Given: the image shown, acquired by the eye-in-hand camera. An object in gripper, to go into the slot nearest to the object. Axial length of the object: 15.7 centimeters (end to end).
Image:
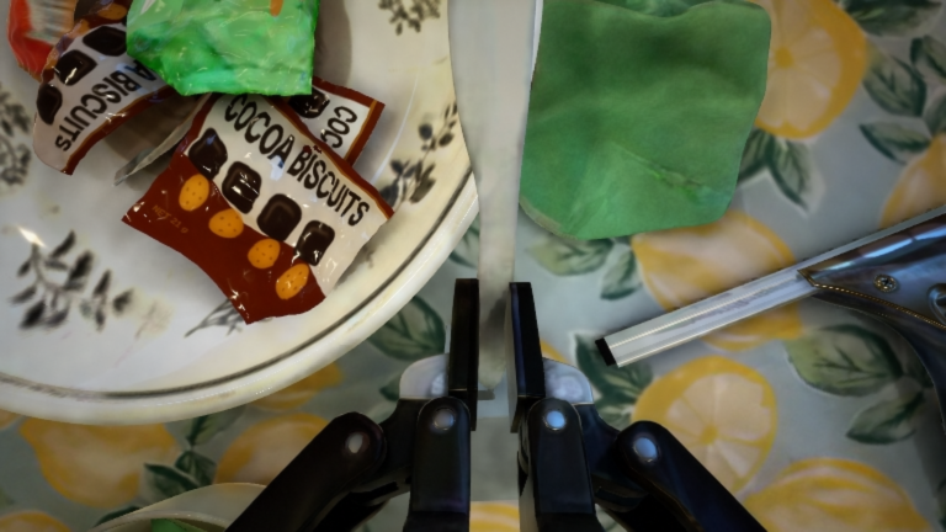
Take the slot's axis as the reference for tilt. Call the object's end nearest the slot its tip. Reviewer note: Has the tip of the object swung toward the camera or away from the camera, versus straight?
The tip has swung 10° away from the camera.
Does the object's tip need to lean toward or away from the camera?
It needs to lean toward the camera.
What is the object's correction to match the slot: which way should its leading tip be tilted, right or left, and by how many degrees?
Right, 3 degrees
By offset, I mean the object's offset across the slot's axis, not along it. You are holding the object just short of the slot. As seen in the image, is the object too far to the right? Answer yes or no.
Yes
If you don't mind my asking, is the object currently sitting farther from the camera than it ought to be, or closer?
farther
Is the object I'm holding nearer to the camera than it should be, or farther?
It's farther than it should be.
